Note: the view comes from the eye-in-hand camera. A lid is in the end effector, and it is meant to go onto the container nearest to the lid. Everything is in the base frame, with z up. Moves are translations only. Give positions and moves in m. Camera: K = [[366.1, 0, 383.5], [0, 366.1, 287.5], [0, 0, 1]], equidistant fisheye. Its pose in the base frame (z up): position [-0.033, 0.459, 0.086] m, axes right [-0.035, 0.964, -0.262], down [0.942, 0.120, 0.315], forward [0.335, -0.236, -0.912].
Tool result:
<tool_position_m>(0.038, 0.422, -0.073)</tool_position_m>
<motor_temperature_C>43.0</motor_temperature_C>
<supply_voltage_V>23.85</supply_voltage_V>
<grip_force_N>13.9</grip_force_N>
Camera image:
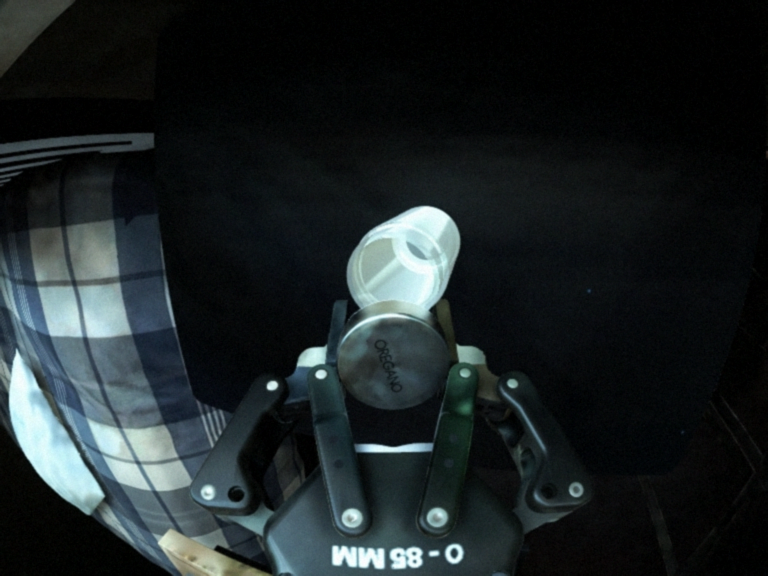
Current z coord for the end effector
-0.073 m
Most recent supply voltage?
23.85 V
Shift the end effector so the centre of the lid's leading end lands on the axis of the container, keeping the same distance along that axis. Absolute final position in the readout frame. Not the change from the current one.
(0.011, 0.419, -0.073)
